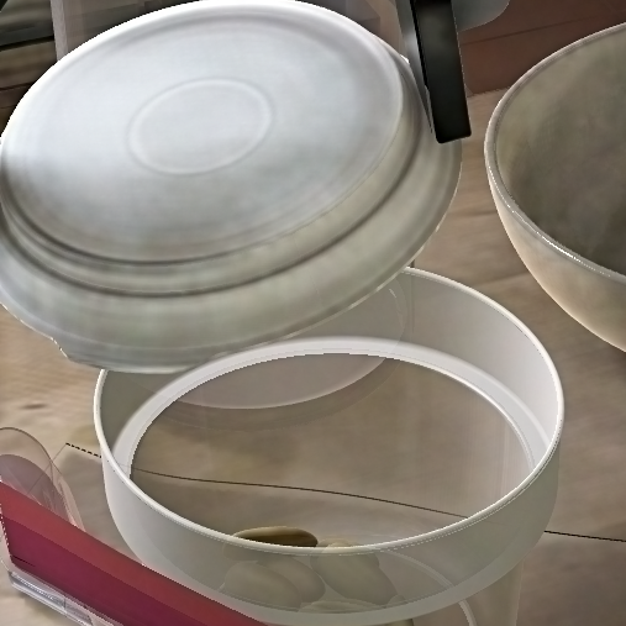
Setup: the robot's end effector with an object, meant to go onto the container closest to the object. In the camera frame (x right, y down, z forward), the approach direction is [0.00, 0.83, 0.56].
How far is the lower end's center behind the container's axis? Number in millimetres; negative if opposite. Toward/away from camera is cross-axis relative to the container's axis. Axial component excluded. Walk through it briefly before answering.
Lower end at (213, 187), container at (328, 392)
Gap along the axis ≈ 36.0 mm
Pushed straight on, it lands at (221, 338)
Its miss has a component of 58.1 px away from the viewer
Scale that way ≈ 3.0 px/mm
Offset = 58.1 / 3.0 = 19.4 mm
=> 19.4
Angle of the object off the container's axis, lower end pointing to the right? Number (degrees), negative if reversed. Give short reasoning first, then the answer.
Lower end at (213, 187)
10 mm back along its center line: (202, 148)
If it were straight, that would be at (211, 143)
The difference has a component of 8.7 px to the left
At about 5.26 px/mm, that's 8.7 / 5.26 = 1.7 mm
Its top leans asin(1.7 / 10) = 10° that way, so its lower end points to the right
=> 10
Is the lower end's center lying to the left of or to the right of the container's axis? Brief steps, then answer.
Lower end at (213, 187), container at (328, 392)
Gap along the axis ≈ 36.0 mm
Pushed straight on, it lands at (221, 338)
Its miss has a component of 104.5 px to the left
Scale that way ≈ 5.04 px/mm
Offset = 104.5 / 5.04 = 20.7 mm
=> left
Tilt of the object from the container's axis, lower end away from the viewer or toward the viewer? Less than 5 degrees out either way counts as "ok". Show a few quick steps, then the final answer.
If it were straight, the object would be seen about 58° from end-on
It's seen about 50° from end-on
Its top leans 58 - 50 = 8° toward the viewer, so its lower end points away from the viewer
=> away
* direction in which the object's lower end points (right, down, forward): [0.16, 0.72, 0.68]
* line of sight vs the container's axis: 53 degrees
